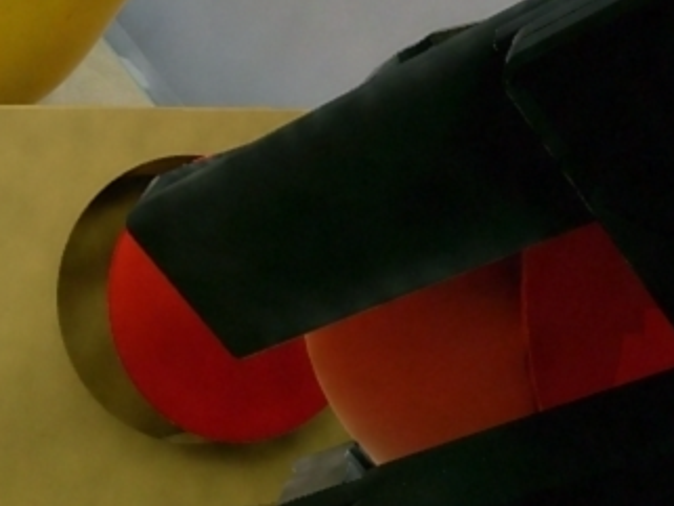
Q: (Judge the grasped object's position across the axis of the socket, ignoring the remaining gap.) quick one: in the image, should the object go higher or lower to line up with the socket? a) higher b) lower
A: a
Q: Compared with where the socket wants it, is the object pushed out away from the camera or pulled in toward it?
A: Pushed out
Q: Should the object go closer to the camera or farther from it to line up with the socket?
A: Closer
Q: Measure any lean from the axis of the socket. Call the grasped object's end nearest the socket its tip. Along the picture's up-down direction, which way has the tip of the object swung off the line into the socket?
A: Upward
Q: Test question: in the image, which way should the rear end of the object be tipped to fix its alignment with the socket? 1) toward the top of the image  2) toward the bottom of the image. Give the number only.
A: 1
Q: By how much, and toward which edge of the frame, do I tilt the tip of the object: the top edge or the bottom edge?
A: 4.9° toward the bottom edge
